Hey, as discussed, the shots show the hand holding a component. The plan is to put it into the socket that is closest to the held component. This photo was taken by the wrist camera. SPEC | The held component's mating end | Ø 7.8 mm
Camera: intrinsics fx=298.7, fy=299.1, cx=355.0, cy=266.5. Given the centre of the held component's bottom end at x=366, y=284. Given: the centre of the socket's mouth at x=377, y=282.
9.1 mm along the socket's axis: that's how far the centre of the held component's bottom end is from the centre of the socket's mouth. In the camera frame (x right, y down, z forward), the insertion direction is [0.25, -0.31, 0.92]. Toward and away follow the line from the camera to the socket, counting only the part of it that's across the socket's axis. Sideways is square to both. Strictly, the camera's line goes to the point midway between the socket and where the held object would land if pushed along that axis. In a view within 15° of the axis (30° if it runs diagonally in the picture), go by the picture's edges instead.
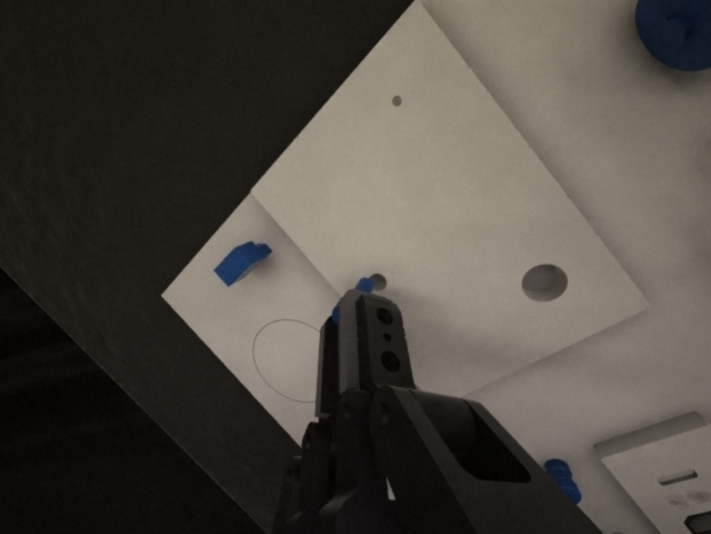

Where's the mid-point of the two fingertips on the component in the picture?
x=357, y=327
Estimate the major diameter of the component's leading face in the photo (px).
17 px
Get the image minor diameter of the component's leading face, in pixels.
14 px
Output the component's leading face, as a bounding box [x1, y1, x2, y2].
[358, 276, 374, 291]
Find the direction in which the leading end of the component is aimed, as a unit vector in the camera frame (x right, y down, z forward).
[0.33, -0.45, 0.83]
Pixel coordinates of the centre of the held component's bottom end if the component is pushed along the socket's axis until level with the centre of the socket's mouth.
x=370, y=277
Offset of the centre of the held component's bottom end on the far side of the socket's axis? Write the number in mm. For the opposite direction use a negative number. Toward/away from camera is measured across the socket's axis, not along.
-1
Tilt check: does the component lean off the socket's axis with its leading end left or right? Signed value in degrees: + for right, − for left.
0.0
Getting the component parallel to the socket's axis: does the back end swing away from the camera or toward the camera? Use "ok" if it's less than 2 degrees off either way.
toward
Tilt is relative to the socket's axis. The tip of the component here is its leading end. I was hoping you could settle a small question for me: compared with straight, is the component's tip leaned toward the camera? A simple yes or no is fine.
Yes
